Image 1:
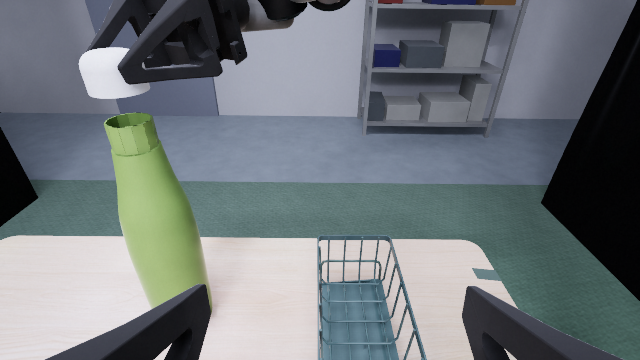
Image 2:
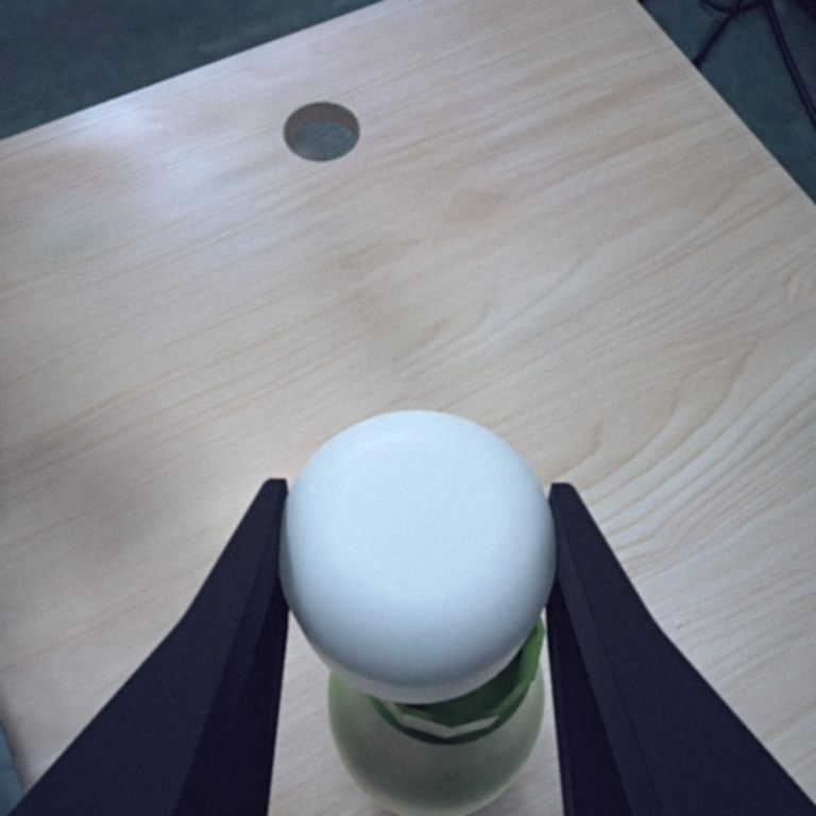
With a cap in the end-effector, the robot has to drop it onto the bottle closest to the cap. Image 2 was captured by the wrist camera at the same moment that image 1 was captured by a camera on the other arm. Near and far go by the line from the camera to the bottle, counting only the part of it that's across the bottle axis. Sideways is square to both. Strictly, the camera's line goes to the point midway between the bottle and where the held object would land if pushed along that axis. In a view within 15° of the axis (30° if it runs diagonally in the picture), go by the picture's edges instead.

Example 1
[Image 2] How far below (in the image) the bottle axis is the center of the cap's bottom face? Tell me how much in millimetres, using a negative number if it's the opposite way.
-4.2
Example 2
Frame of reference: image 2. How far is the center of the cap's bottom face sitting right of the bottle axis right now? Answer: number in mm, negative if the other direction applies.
-7.7
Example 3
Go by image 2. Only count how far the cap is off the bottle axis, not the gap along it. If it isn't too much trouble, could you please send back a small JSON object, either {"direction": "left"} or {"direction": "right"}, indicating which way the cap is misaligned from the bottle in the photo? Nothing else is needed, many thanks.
{"direction": "left"}
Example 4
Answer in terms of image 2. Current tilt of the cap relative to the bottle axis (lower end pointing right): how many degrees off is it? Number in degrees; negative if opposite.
0.0
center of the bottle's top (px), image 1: (128, 119)
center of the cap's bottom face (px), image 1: (120, 90)
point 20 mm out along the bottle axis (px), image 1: (121, 96)
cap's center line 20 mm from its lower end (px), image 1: (112, 64)
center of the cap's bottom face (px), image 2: (415, 574)
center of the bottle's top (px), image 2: (451, 628)
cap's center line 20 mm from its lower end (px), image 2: (418, 541)
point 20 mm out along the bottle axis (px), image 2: (457, 606)
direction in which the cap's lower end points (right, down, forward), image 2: [-0.01, 0.42, 0.91]
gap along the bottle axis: 27.1 mm
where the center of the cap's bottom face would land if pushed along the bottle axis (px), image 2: (412, 606)
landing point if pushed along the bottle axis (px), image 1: (130, 122)
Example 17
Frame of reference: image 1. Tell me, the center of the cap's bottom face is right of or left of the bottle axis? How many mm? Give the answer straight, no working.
0.3 mm right
